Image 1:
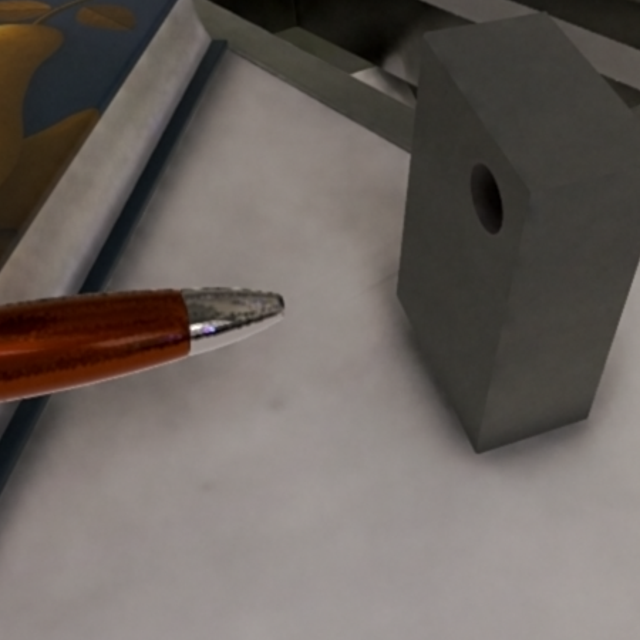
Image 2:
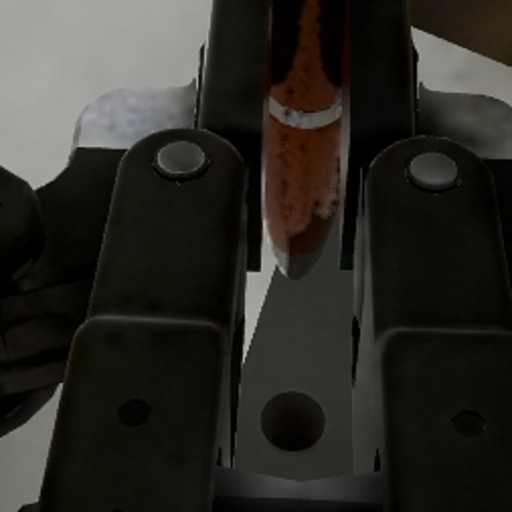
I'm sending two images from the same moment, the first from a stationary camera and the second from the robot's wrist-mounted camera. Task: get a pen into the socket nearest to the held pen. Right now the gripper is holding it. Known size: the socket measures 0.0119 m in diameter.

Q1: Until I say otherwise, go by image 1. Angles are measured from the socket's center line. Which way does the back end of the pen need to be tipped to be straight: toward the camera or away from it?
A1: The back end needs to be tipped away from the camera.
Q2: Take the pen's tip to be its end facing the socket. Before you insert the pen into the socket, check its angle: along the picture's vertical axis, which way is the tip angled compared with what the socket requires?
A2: Down
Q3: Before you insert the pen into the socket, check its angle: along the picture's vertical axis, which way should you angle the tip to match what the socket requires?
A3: Up
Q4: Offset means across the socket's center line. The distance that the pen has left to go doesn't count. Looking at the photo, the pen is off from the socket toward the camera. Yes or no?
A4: No
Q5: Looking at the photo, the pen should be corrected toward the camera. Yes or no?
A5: Yes
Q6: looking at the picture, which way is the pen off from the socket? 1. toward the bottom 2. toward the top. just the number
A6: 1
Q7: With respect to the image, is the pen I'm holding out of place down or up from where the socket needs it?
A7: down
